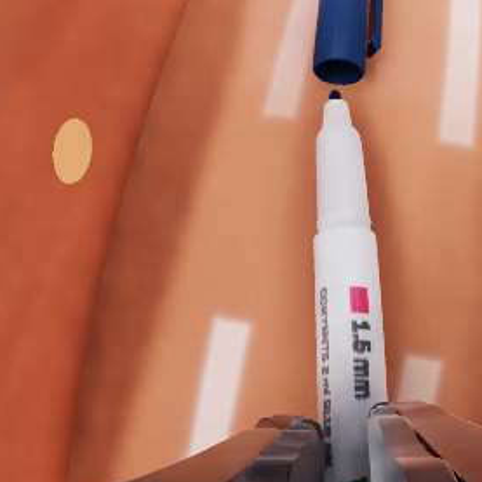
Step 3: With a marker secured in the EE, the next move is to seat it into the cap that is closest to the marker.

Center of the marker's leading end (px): [334, 90]
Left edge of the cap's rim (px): [314, 70]
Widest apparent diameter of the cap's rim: 47 px
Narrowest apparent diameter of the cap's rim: 25 px
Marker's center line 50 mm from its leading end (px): [350, 346]
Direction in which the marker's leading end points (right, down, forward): [-0.01, -0.94, 0.34]
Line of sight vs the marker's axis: 46°
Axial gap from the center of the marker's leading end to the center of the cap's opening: 7.3 mm
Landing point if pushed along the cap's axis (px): [337, 60]
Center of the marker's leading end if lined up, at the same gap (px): [335, 102]
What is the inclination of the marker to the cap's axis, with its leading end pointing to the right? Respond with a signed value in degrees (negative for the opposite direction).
-7
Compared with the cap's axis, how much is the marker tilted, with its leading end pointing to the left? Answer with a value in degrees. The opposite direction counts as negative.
+7
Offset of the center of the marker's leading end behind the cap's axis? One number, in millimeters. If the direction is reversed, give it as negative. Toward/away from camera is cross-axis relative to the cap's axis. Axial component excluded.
-4.7
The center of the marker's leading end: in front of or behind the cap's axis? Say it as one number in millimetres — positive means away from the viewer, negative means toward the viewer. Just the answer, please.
-4.7
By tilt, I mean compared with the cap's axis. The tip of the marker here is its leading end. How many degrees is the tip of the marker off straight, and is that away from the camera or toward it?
14°, away from the camera
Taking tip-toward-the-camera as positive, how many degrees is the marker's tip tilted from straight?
-14 degrees
